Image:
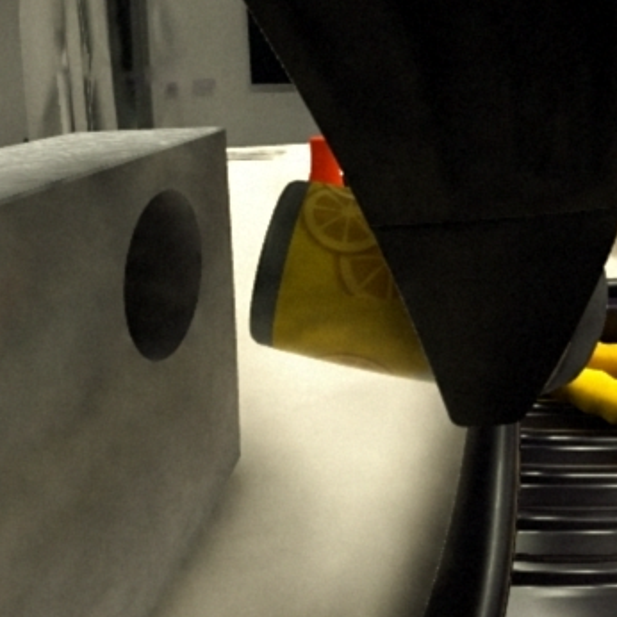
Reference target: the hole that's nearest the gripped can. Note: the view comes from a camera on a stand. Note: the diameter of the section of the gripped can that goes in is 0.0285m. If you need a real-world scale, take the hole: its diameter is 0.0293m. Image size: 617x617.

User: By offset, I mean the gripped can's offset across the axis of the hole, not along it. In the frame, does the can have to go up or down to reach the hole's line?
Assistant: It has to go down in the frame.
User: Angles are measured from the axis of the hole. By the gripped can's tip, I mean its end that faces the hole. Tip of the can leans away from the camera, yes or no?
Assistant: No
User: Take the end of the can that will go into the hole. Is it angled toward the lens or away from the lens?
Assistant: Toward the lens
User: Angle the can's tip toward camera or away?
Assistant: away
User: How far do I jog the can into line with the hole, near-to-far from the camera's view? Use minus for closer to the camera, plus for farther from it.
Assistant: -5 mm
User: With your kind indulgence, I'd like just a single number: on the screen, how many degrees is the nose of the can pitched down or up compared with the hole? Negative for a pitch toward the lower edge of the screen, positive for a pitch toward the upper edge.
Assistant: +10°
